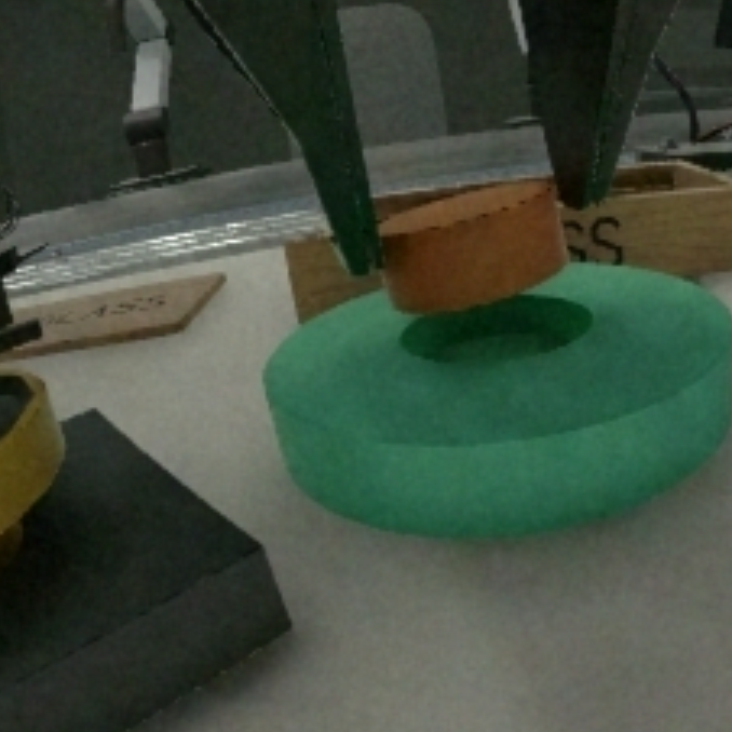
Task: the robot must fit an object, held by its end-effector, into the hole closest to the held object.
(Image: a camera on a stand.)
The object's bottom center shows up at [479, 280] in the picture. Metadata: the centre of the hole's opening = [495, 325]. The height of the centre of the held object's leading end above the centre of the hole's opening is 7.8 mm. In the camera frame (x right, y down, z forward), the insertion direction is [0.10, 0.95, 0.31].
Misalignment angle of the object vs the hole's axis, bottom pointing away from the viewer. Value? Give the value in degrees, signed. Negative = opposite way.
-1.4
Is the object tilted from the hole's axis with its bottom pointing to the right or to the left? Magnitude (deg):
7.6° right
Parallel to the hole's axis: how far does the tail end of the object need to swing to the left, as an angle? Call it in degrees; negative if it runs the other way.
-7.6
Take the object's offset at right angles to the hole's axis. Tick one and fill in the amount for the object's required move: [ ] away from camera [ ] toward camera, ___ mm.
Toward camera, 5.3 mm
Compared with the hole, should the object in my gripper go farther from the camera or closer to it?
It should go closer to the camera.
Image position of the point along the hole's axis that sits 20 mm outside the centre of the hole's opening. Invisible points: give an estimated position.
[483, 222]
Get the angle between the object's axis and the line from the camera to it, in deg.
76.1
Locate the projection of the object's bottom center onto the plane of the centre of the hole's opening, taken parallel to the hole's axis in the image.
[483, 317]
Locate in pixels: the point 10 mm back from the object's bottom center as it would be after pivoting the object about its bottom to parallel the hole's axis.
[473, 230]
